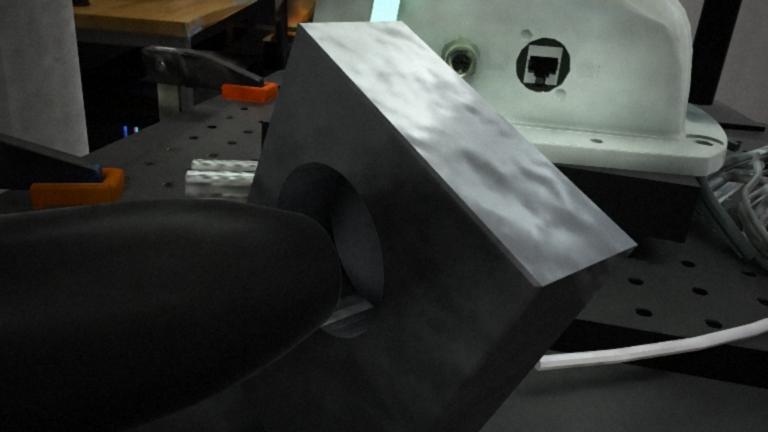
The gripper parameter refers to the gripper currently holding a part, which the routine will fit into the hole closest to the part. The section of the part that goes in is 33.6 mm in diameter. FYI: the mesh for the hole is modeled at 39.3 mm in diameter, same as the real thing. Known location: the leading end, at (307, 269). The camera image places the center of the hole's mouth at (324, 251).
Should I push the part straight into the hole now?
Not yet. Swing the part's tail end 3 degrees down in the image and 7 degrees away from the camera, pivoting on its leading end. Move the part 3 mm up in the image and 4 mm toward the camera. Then slide it straight in.
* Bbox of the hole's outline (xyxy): [276, 162, 383, 338]
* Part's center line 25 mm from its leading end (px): (207, 292)
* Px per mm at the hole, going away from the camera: 2.5
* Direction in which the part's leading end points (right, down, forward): [0.69, -0.12, 0.71]
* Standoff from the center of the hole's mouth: 3 mm
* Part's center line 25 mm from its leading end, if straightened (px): (202, 301)
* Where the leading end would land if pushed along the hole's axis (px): (318, 266)
